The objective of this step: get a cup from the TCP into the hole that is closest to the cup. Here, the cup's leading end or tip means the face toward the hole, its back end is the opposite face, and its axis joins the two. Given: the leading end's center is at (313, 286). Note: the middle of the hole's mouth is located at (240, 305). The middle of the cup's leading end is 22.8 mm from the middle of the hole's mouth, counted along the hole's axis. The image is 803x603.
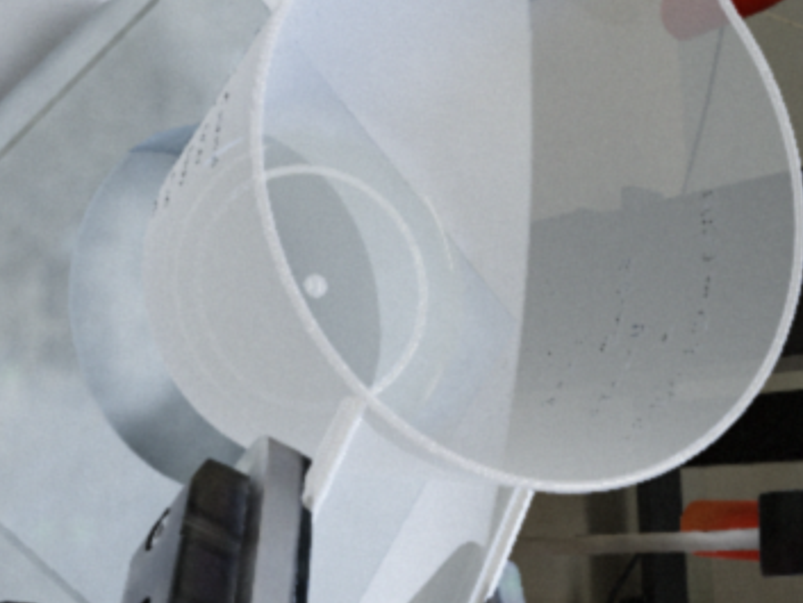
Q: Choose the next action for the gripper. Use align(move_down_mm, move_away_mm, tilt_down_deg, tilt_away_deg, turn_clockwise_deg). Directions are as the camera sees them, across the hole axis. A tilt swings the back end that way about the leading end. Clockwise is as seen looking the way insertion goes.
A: align(0.3, -0.4, 5, 16, 0)
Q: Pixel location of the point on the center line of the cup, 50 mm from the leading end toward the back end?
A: (434, 227)
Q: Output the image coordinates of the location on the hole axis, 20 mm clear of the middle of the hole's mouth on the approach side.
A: (302, 290)
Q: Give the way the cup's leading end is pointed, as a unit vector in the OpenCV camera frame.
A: [-0.43, 0.21, 0.88]
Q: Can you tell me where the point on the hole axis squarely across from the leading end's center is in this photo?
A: (312, 288)
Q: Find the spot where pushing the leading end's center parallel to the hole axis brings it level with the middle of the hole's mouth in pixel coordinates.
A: (241, 303)
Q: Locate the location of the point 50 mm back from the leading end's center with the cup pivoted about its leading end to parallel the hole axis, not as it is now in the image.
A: (511, 241)
